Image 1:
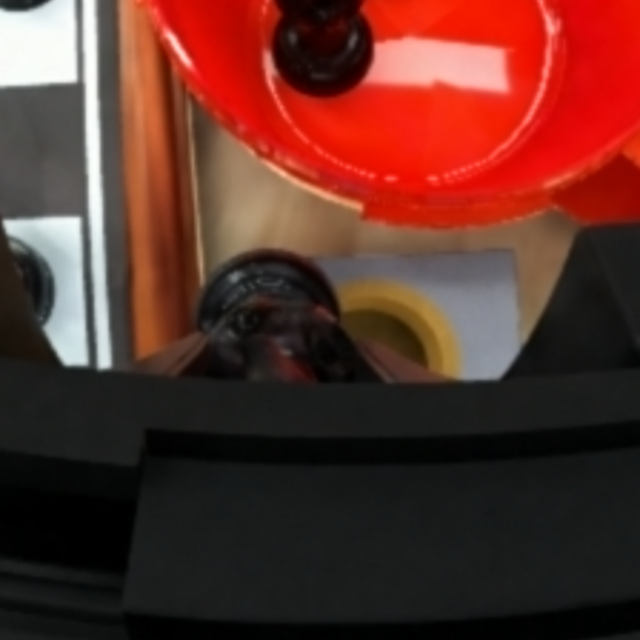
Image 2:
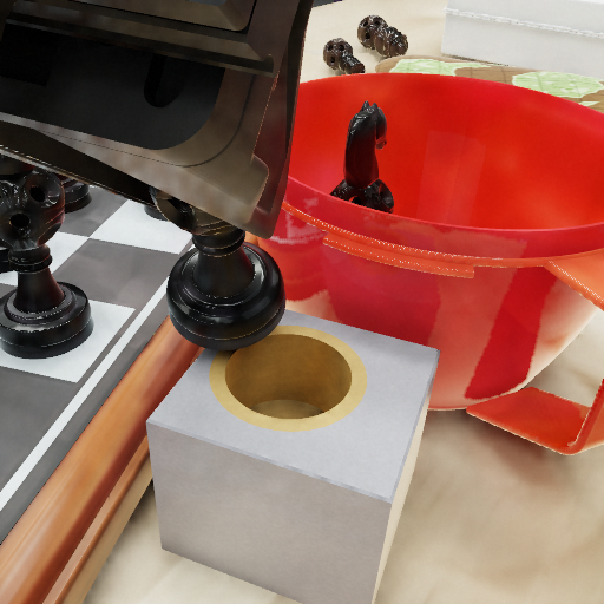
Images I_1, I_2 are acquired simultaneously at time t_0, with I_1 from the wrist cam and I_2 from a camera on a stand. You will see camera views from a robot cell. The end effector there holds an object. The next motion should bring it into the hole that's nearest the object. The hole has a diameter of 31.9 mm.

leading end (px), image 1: (268, 318)
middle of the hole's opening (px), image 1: (370, 366)
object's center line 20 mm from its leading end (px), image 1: (271, 338)
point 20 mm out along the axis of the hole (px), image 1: (377, 360)
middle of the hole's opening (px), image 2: (288, 373)
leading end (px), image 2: (227, 302)
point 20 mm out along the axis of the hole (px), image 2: (292, 308)
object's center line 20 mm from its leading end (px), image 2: (220, 252)
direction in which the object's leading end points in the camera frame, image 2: [-0.01, 0.60, 0.80]
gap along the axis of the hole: 8.9 mm
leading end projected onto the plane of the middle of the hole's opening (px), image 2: (228, 328)
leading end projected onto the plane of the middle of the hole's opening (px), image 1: (269, 322)

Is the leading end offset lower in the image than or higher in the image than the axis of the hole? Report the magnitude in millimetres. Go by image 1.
10.4 mm higher

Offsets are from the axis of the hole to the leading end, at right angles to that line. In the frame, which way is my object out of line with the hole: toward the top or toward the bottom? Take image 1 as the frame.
top

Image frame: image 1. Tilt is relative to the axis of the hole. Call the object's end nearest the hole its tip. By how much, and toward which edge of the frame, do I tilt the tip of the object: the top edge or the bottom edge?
18° toward the bottom edge

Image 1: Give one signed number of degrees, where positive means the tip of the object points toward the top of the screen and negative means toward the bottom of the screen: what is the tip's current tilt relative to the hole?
18

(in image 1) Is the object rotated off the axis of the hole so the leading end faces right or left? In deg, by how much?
4 degrees left

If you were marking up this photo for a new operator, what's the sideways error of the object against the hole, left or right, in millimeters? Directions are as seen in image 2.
Left, 16.0 mm

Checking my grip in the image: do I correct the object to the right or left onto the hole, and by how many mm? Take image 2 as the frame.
Right, 16.0 mm
